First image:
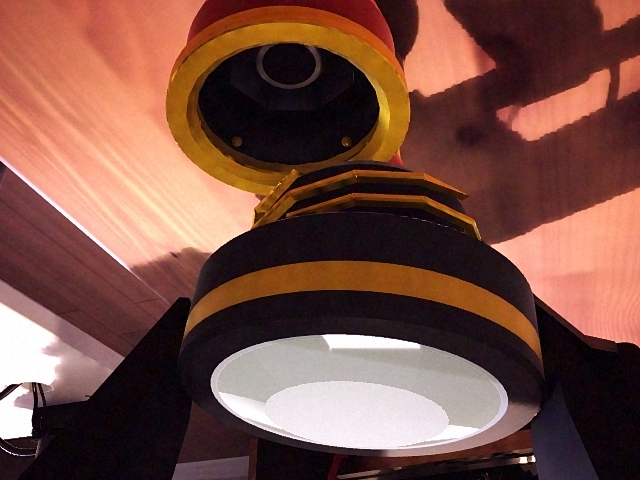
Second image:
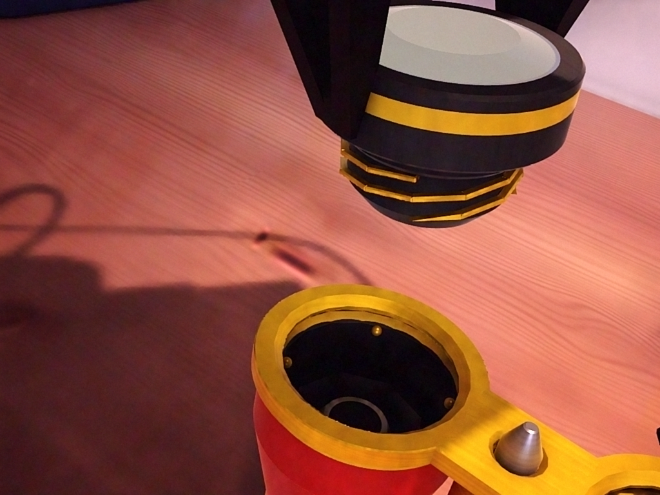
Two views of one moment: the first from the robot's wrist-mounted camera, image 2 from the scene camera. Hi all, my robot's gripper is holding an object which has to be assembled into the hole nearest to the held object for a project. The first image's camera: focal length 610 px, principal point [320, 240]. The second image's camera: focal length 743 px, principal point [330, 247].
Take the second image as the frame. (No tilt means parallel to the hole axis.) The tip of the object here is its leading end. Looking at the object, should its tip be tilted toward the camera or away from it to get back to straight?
toward
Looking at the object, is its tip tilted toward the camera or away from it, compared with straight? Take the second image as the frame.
away
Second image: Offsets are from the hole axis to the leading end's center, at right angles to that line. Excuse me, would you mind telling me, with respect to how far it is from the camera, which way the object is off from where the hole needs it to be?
Too far from the camera
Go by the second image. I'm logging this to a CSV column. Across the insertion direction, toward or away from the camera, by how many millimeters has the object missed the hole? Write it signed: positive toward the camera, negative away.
-18.9
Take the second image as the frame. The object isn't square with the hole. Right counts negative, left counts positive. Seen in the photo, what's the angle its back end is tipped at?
5.2°
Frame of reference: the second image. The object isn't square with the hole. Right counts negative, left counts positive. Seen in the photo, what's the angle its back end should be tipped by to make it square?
-5.2°
